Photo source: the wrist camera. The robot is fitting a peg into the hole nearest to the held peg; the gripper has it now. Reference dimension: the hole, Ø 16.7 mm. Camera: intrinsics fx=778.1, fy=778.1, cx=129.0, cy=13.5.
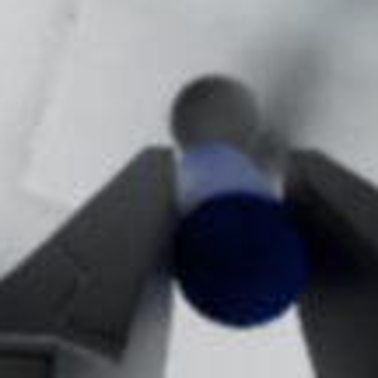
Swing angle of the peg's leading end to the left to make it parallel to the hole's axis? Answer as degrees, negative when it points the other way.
-3
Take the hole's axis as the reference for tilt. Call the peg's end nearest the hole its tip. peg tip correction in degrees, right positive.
3
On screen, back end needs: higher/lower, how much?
Lower, 4°
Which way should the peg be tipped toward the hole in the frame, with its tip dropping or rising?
rising
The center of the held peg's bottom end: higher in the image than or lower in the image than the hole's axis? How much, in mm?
lower, 11.7 mm
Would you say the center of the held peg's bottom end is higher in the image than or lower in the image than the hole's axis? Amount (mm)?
lower, 11.7 mm
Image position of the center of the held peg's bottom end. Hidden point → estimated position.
(213, 187)
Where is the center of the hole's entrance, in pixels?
(216, 121)
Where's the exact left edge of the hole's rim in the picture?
(169, 120)
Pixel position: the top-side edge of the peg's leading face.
(213, 142)
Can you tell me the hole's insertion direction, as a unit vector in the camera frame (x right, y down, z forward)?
[0.10, -0.01, 0.99]
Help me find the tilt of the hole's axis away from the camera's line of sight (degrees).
9 deg
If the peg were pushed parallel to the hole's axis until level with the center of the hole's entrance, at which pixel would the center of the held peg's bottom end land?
(213, 185)
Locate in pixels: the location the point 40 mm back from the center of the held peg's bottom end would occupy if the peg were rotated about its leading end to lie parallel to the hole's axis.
(215, 260)
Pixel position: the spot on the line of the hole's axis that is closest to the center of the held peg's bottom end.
(216, 122)
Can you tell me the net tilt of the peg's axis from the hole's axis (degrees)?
5 deg
